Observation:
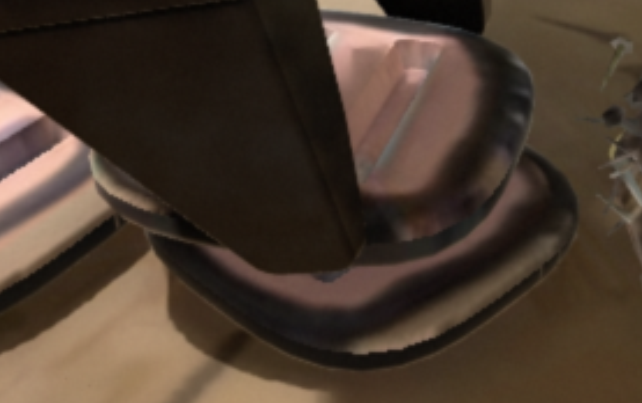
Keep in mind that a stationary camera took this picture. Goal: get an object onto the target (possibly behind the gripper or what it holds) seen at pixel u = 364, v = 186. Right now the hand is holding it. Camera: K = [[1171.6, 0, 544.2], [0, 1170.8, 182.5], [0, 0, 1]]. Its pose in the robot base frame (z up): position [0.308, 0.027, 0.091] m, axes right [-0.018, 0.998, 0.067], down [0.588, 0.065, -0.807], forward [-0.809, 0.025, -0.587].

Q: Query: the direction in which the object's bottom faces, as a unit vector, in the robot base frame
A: [0.00, 0.03, -1.00]
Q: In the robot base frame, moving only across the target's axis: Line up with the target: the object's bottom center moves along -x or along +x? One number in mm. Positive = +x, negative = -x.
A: 0.9
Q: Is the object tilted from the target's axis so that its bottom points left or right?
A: Right
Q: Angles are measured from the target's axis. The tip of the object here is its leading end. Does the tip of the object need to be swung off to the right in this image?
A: No.
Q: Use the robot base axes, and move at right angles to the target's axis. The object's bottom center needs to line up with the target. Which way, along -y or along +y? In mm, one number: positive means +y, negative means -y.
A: 4.4
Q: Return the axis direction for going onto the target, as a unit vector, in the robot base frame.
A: [0.00, 0.00, -1.00]
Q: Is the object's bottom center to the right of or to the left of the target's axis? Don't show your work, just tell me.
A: Left
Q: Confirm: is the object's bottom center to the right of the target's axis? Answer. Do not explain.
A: No
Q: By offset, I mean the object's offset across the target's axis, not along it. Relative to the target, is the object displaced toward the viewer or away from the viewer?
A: Away from the viewer
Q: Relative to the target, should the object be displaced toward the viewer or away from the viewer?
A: Toward the viewer
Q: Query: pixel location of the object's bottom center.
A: [327, 145]
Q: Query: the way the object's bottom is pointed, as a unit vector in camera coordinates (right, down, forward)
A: [-0.04, 0.81, 0.59]
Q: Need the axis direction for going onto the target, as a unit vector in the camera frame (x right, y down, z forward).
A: [-0.07, 0.81, 0.59]
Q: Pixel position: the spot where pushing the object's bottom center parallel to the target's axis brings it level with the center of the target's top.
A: [328, 179]
